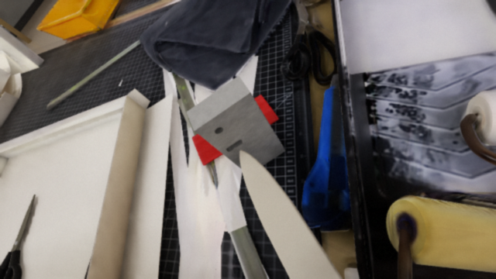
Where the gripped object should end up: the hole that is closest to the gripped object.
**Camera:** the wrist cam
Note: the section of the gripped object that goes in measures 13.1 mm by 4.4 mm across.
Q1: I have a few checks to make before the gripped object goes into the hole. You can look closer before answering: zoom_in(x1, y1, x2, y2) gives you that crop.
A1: zoom_in(190, 80, 290, 180)
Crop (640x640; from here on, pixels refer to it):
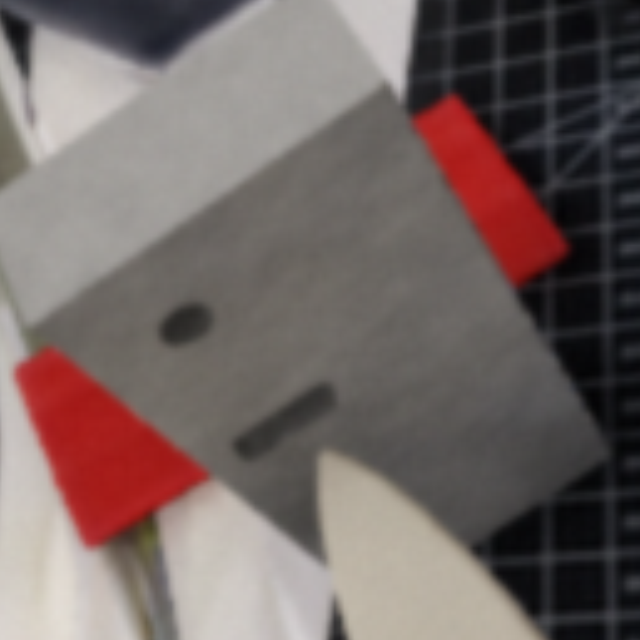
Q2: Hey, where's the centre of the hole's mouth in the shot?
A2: (287,422)
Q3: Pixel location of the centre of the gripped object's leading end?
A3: (327,452)
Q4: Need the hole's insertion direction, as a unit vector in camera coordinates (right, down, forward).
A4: [-0.42, -0.72, 0.56]
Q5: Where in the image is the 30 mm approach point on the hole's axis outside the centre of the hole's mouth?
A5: (385,609)
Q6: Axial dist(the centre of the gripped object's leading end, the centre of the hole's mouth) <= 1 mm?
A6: No
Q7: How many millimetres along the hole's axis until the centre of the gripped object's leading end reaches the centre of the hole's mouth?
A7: 4.1 mm
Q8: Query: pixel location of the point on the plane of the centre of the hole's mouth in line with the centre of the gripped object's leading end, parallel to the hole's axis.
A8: (315,429)
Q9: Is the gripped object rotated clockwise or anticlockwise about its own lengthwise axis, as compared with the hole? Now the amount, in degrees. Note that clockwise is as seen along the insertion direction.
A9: 2° anticlockwise
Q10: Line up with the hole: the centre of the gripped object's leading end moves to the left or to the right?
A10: Left
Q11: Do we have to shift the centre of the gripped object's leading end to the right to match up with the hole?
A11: No
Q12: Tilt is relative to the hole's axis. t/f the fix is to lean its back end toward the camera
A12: false
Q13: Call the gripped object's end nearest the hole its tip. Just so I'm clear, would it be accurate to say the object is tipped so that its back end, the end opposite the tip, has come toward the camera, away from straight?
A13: Yes
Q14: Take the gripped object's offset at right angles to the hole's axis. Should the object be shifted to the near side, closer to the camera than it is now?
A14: Yes
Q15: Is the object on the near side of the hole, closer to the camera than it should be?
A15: No
